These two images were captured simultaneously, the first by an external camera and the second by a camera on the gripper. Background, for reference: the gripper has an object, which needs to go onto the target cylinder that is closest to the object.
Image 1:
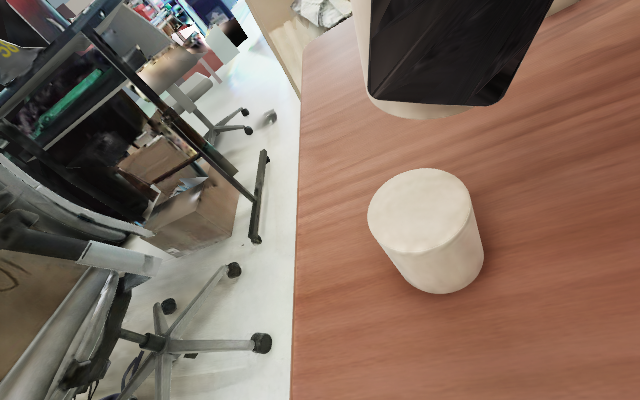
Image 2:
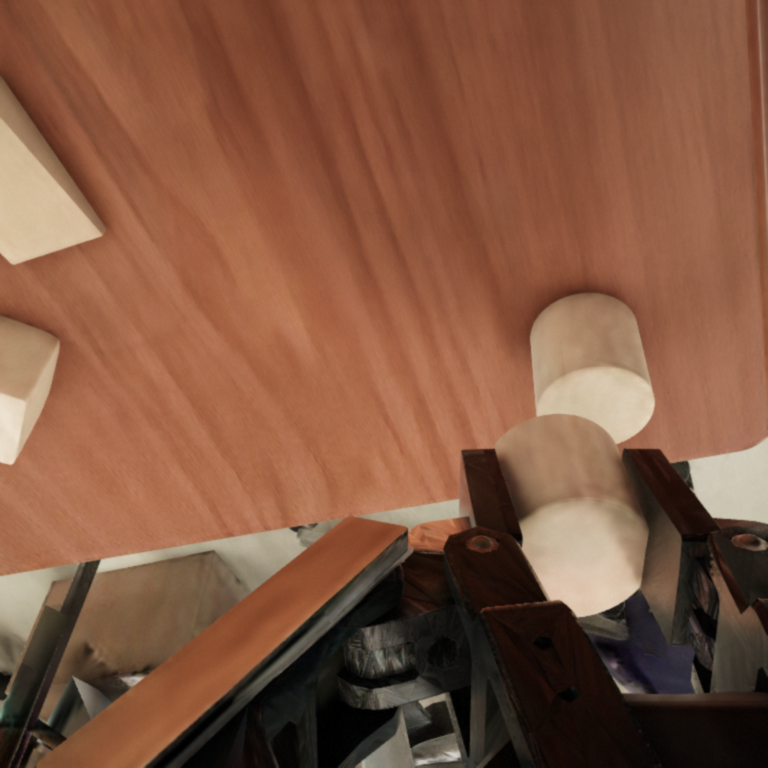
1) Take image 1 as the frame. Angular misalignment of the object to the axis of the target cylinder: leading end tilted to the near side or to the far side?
far side
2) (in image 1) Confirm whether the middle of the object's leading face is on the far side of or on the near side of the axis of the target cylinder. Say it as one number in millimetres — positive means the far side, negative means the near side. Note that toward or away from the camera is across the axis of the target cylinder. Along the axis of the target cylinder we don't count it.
11
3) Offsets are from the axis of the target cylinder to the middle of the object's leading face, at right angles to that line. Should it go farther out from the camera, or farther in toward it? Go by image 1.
Farther in toward the camera, 11 mm.
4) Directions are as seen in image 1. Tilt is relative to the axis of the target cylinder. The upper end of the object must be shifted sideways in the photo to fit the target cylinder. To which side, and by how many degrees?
Left, 12.3°
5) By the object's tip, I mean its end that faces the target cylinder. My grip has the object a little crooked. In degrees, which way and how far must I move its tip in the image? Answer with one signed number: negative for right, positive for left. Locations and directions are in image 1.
-12.3°
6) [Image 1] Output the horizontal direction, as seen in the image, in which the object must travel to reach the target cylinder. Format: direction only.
left
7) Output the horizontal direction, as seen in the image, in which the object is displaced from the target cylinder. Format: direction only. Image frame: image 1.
right
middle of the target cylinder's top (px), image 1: (414, 205)
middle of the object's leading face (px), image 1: (430, 75)
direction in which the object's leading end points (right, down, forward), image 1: [0.28, 0.54, 0.79]
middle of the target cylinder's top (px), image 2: (594, 410)
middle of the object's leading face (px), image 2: (551, 469)
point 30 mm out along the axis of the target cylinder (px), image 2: (611, 505)
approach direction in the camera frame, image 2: [0.07, -0.68, 0.73]
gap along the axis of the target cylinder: 29 mm
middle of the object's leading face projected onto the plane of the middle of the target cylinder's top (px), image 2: (541, 378)
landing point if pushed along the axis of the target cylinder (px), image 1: (452, 162)
